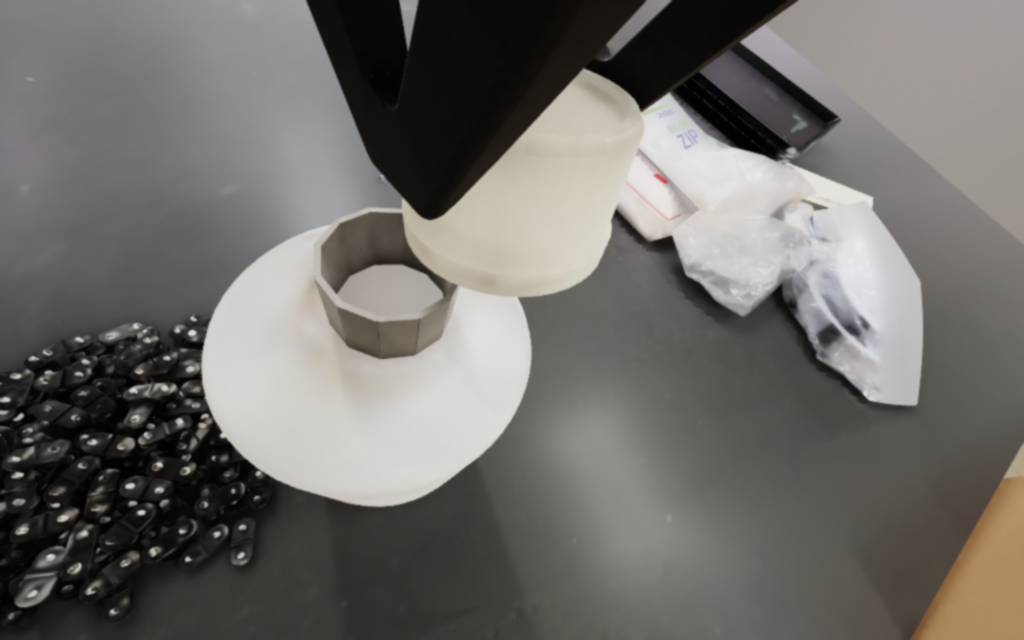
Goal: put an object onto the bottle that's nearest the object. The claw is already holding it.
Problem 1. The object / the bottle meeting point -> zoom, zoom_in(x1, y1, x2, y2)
zoom_in(250, 20, 830, 600)
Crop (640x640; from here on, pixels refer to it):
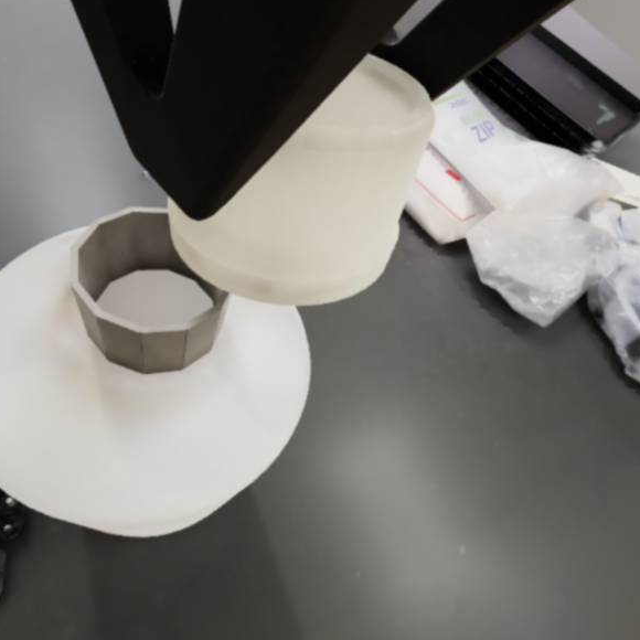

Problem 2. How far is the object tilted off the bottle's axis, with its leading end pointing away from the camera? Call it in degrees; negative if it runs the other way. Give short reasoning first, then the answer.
If it were straight, the object would be seen about 46° from end-on
It's seen about 53° from end-on
Its tail end leans 53 - 46 = 7° away from the camera, so its leading end points toward the camera
Final answer: -7

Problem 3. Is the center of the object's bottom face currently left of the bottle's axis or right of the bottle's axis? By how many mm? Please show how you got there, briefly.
Leading end at (283, 230), bottle at (157, 264)
Gap along the axis ≈ 15.9 mm
Pushed straight on, it lands at (263, 280)
Its miss has a component of 107.9 px right
Scale that way ≈ 4.79 px/mm
Offset = 107.9 / 4.79 = 22.5 mm
Final answer: Right, 22.5 mm

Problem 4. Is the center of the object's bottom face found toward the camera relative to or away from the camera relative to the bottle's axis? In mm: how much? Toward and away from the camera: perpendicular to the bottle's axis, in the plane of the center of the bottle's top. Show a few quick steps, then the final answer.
Leading end at (283, 230), bottle at (157, 264)
Gap along the axis ≈ 15.9 mm
Pushed straight on, it lands at (263, 280)
Its miss has a component of 7.0 px away from the camera
Scale that way ≈ 3.73 px/mm
Offset = 7.0 / 3.73 = 1.9 mm
Final answer: Away, 1.9 mm

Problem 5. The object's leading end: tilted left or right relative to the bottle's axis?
Right

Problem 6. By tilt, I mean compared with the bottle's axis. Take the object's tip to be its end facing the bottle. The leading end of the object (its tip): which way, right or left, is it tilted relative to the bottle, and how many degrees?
Right, 9°

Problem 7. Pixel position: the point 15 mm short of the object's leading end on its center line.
(295, 152)

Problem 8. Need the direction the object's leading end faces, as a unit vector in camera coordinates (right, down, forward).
[-0.14, 0.61, 0.78]

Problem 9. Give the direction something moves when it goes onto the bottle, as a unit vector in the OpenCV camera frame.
[-0.29, 0.47, 0.83]
